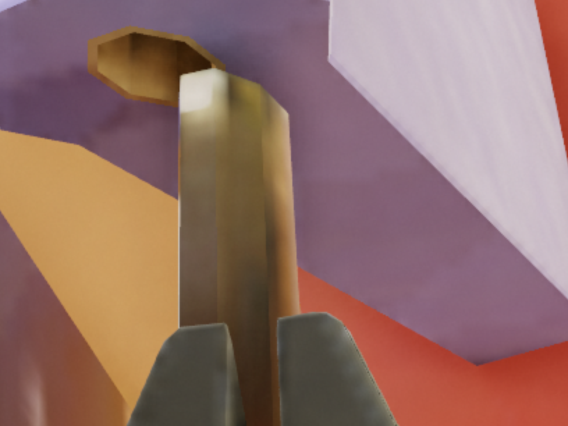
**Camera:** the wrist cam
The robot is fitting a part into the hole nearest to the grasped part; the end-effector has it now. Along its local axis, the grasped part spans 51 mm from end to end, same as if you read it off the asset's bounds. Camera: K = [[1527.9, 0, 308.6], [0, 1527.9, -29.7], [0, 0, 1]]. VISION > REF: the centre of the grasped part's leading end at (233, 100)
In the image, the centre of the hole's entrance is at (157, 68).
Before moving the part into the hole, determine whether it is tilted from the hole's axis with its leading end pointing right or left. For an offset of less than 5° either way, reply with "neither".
neither

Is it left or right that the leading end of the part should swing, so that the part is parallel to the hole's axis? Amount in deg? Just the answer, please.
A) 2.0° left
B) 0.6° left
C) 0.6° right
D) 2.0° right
A

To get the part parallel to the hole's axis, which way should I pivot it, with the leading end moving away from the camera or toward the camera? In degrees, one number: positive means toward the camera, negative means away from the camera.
7.5

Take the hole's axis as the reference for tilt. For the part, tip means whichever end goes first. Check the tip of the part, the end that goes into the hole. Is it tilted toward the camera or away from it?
Away from it

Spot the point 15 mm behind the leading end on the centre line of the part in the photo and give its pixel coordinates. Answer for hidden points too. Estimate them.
(238, 290)

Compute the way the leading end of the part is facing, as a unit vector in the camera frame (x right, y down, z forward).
[-0.06, -0.73, 0.68]

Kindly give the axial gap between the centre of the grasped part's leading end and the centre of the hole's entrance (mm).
3

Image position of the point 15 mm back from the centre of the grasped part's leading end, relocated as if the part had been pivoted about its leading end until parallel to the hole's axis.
(246, 304)

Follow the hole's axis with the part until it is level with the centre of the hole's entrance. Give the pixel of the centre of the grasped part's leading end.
(230, 64)
